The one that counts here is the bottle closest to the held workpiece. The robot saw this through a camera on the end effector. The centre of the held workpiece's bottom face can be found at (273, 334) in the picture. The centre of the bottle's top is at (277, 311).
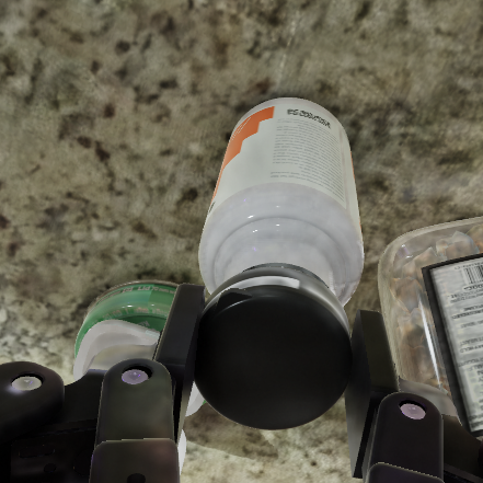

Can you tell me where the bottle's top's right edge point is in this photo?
(336, 315)
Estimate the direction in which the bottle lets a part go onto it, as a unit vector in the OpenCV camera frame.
[0.00, -0.48, 0.88]
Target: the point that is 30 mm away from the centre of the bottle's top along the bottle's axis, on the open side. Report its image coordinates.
(270, 395)
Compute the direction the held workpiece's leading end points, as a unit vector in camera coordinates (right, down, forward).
[0.00, -0.33, 0.94]
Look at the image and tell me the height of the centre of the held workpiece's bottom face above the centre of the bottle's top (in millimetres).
5.3
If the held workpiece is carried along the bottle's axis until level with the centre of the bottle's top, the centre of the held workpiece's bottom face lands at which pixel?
(274, 321)
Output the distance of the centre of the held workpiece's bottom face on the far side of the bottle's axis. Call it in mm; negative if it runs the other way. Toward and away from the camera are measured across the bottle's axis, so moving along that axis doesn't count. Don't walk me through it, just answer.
3.5
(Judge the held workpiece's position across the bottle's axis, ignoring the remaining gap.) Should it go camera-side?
Yes.
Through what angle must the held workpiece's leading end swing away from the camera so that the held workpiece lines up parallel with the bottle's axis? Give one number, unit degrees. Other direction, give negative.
-9
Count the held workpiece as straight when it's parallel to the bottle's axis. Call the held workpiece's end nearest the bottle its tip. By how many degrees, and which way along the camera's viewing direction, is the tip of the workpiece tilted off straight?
9° away from the camera
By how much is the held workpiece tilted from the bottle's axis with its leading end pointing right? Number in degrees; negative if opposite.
1
